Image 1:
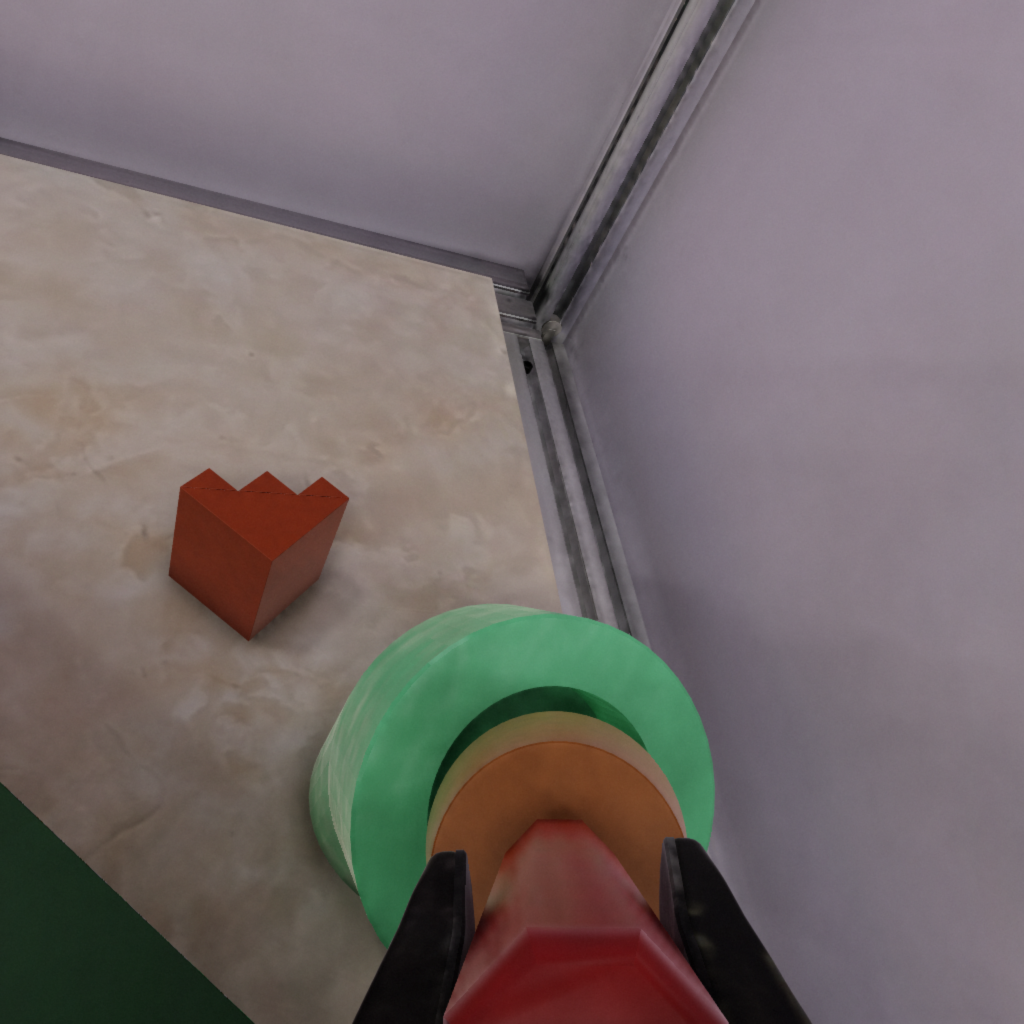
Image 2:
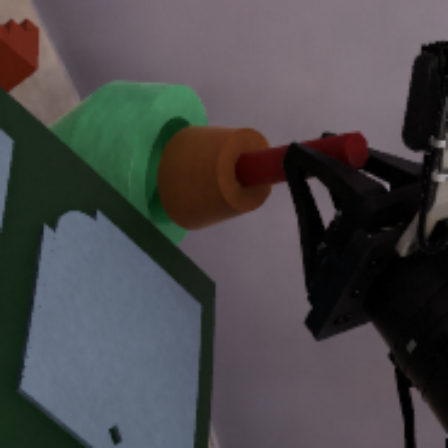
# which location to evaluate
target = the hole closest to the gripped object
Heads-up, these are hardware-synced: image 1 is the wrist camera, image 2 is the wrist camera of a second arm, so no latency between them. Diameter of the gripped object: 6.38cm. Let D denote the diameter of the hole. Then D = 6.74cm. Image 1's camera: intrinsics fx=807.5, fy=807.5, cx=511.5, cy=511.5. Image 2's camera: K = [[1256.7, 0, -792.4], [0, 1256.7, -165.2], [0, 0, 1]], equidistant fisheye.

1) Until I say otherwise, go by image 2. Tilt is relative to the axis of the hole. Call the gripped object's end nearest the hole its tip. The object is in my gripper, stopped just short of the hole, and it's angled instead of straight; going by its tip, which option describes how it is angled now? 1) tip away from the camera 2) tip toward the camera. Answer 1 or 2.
1
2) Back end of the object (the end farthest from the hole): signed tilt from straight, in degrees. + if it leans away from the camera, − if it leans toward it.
-23.7°
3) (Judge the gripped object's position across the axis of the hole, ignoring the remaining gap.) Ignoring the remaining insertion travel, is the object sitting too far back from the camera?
No.
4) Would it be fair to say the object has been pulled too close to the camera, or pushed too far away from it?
pulled
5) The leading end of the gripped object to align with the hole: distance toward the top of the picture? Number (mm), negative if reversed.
2.5
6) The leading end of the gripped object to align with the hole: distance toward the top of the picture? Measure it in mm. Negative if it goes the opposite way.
2.5
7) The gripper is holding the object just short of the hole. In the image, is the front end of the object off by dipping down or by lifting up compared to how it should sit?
down
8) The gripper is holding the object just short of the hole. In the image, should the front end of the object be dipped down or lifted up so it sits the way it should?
up
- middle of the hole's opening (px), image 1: (547, 810)
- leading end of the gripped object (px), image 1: (555, 845)
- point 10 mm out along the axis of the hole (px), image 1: (561, 822)
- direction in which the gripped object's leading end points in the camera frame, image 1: [0.04, 0.28, 0.96]
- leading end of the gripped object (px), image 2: (195, 177)
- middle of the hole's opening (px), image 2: (172, 170)
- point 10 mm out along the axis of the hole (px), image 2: (184, 172)
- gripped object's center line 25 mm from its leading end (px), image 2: (219, 174)
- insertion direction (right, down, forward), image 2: [-0.27, 0.09, 0.96]
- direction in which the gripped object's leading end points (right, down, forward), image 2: [0.10, 0.31, 0.94]
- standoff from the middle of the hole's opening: 22.6 mm
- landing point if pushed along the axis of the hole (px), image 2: (166, 174)
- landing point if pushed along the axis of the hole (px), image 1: (524, 817)
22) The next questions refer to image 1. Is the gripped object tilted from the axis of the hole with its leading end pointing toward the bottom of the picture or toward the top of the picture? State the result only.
down
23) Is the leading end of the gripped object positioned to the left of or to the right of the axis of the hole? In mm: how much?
left, 6.8 mm
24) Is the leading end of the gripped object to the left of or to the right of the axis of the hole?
left
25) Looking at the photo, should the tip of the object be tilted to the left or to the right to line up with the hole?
To the left.
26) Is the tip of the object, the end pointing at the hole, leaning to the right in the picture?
Yes
